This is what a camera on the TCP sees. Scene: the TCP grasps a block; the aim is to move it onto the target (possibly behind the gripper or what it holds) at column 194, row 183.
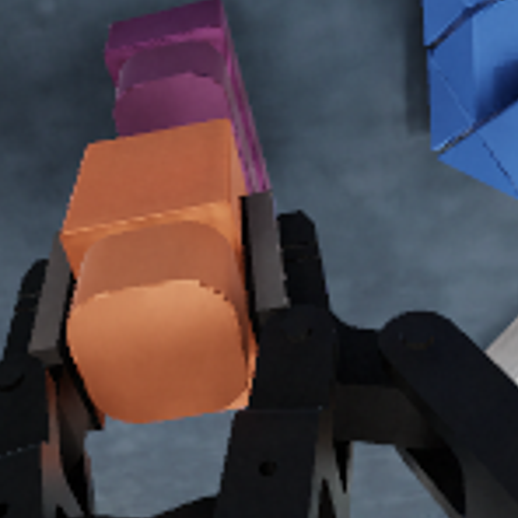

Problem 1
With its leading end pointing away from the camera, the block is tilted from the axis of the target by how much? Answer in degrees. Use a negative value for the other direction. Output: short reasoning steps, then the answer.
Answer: Leading end at [192, 255]
50 mm back along its center line: [185, 403]
If it were straight, that would be at [189, 420]
The difference has a component of 16.6 px toward the camera
At about 3.8 px/mm, that's 16.6 / 3.8 = 4.4 mm
Its tail end leans asin(4.4 / 50) = 5° that way, so its leading end points away from the camera
Answer: +5

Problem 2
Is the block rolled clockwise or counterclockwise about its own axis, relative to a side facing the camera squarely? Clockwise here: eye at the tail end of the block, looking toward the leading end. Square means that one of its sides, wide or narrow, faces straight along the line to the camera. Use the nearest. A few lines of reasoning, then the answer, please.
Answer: Across its leading end, its midline runs from [126, 268] to [259, 242]
Square to the camera, that would run from [123, 252] to [260, 258]
So it's rolled about 16° counterclockwise
Answer: Counterclockwise

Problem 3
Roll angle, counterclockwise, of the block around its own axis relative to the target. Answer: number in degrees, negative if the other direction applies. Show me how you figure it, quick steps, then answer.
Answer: Across its leading end, its midline runs from [126, 268] to [259, 242]
Matched to the target, that would run from [126, 269] to [258, 240]
So it's rolled about 2° clockwise
Answer: -2

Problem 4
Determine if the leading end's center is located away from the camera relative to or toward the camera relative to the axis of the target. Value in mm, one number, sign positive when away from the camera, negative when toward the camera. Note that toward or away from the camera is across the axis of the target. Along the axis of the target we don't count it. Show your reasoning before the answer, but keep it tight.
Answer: Leading end at [192, 255], target at [194, 183]
Gap along the axis ≈ 30.8 mm
Pushed straight on, it lands at [193, 182]
Its miss has a component of 1.1 px toward the camera
Scale that way ≈ 3.3 px/mm
Offset = 1.1 / 3.3 = 0.3 mm
Answer: -0.3

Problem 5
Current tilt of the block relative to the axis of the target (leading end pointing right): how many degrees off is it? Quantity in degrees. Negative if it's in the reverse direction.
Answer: +1

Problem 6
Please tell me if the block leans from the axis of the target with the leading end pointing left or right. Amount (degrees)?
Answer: Right, 1°

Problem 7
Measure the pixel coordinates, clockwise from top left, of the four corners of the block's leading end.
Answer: [84, 144], [228, 114], [285, 351], [161, 373]

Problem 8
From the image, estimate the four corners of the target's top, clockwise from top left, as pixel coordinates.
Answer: [101, 92], [219, 64], [274, 262], [172, 283]

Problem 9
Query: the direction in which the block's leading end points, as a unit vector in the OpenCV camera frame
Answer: [-0.01, -0.53, 0.85]
